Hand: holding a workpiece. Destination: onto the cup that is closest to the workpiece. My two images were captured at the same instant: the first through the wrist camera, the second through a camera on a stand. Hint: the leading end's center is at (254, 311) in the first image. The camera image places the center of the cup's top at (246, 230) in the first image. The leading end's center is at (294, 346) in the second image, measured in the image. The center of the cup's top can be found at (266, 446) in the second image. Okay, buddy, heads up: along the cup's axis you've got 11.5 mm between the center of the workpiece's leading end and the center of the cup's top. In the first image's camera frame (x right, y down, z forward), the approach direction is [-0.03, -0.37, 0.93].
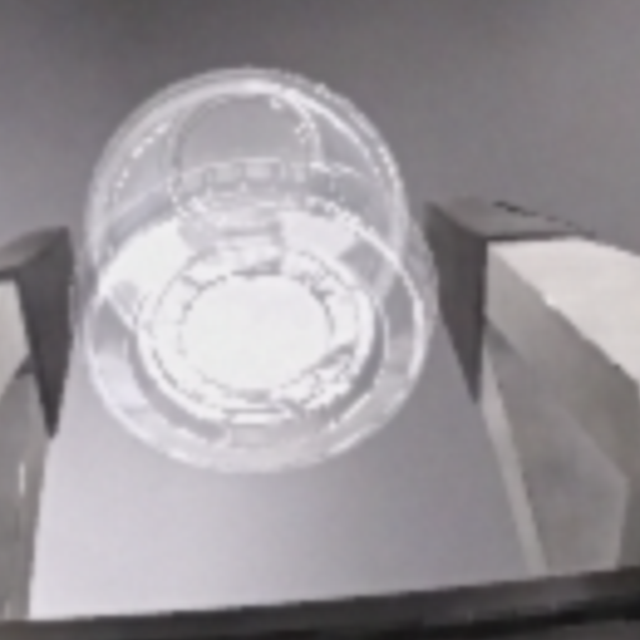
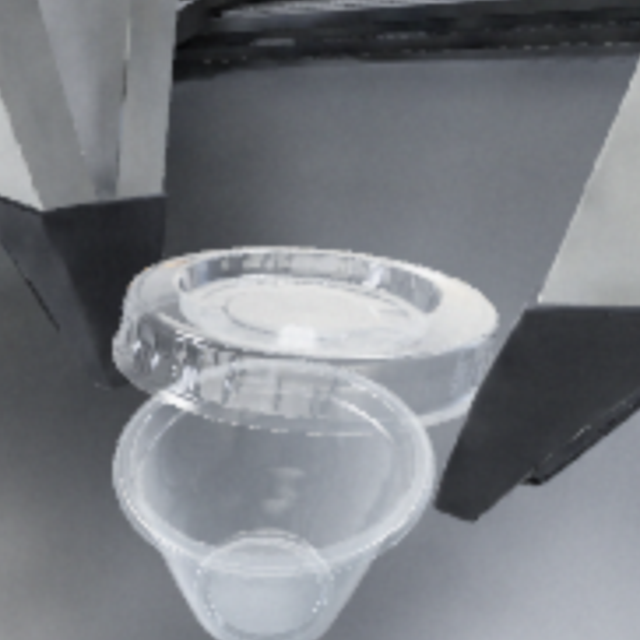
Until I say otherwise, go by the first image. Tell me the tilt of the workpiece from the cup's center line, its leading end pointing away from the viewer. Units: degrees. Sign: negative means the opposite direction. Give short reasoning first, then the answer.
Leading end at (254, 311)
10 mm back along its center line: (258, 360)
If it were straight, that would be at (255, 343)
The difference has a component of 18.0 px away from the viewer
At about 7.59 px/mm, that's 18.0 / 7.59 = 2.4 mm
Its back end leans asin(2.4 / 10) = 14° that way, so its leading end points toward the viewer
Answer: -14
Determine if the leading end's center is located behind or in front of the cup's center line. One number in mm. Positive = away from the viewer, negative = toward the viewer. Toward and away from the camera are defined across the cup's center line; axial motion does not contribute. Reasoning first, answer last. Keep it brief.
The first image: leading end at (254, 311), cup at (246, 230)
The second image: leading end at (294, 346), cup at (266, 446)
Let g be the gap along the axis, d the offset away from the first image's camera, and s the offset to the right in the first image
s ≈ 0.5 mm
In the first image it looks 10.4 mm out along the axis: 0.31 g + 0.95 d = 10.4
In the second image it looks 12.8 mm out along the axis: 0.74 g + 0.57 d + 0.35 s = 12.8
Solving: g = 11.5 mm, d = 7.2 mm
Answer: 7.2
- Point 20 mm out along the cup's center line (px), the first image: (248, 283)
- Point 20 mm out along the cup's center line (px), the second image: (269, 314)
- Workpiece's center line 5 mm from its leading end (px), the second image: (300, 307)
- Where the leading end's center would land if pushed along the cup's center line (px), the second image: (290, 416)
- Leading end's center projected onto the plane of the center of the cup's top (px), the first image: (252, 280)
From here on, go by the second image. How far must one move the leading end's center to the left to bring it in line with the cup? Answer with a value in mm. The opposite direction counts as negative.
3.1
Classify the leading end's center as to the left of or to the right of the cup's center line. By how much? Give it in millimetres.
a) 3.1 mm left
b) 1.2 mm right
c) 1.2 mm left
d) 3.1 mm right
d
